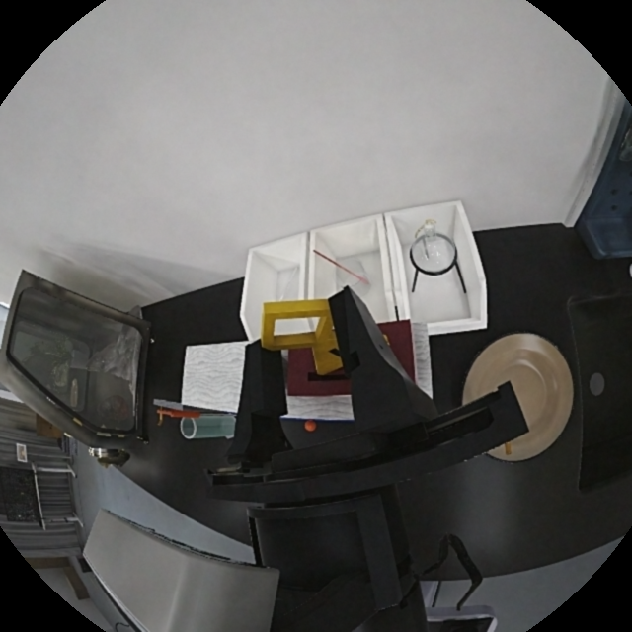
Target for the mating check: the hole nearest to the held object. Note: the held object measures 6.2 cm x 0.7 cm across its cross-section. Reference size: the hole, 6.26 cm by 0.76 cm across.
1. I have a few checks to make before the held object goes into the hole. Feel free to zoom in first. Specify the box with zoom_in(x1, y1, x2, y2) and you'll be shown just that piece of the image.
zoom_in(200, 250, 440, 490)
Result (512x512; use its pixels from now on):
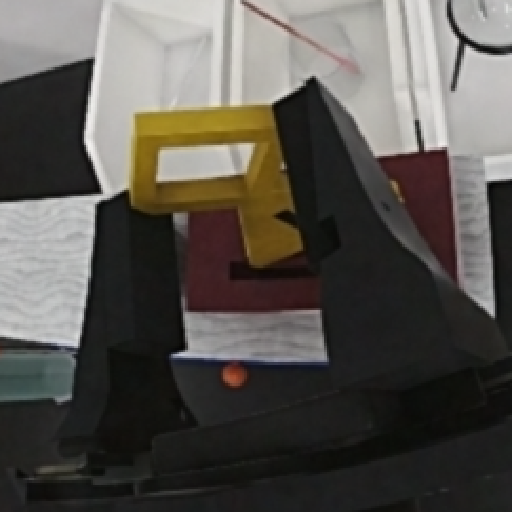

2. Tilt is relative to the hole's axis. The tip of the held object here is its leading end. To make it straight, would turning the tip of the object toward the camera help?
No

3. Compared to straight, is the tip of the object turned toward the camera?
Yes

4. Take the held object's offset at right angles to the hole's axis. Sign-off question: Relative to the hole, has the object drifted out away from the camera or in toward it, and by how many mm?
In toward the camera, 4.3 mm

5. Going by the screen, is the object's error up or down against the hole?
The error is up on the screen.

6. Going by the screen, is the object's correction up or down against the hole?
The correction is down on the screen.

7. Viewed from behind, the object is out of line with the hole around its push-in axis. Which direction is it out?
Counterclockwise

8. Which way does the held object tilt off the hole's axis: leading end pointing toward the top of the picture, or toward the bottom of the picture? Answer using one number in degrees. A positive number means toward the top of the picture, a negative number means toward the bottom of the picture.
-1

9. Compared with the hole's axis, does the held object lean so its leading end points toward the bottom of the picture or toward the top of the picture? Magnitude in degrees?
1° down

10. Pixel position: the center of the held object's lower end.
(327, 229)

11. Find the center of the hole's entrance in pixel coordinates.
(304, 267)

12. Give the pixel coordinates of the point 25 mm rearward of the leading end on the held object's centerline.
(293, 212)

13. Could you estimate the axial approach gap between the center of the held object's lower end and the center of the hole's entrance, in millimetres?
4.6

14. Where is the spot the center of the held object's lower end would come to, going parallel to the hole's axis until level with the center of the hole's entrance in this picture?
(330, 231)

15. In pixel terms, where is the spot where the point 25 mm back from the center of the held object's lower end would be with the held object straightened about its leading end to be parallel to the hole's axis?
(304, 218)

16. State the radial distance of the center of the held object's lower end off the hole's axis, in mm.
16.4
